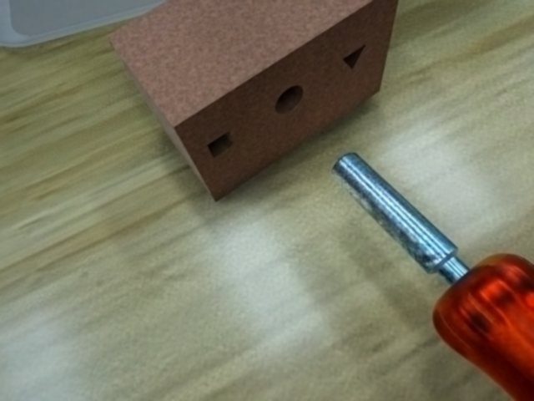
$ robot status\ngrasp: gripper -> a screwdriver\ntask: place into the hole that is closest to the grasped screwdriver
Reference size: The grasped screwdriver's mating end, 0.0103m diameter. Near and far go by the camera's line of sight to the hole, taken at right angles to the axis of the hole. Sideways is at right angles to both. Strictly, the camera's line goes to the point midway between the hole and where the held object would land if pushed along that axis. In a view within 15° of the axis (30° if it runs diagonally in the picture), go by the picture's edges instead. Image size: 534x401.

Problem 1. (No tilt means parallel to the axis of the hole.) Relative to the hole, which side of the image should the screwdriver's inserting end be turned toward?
Right

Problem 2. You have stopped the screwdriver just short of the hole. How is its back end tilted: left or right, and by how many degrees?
Right, 3°

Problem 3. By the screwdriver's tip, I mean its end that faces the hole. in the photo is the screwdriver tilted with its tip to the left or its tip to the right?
left

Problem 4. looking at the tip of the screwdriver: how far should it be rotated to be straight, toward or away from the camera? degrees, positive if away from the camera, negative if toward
-4°

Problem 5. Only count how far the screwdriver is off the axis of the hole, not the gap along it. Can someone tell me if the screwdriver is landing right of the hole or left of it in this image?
It's landing left of it.

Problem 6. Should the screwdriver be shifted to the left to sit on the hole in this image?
No

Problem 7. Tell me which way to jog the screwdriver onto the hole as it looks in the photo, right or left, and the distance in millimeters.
Right, 1.5 millimeters

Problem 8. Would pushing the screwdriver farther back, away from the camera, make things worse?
Yes
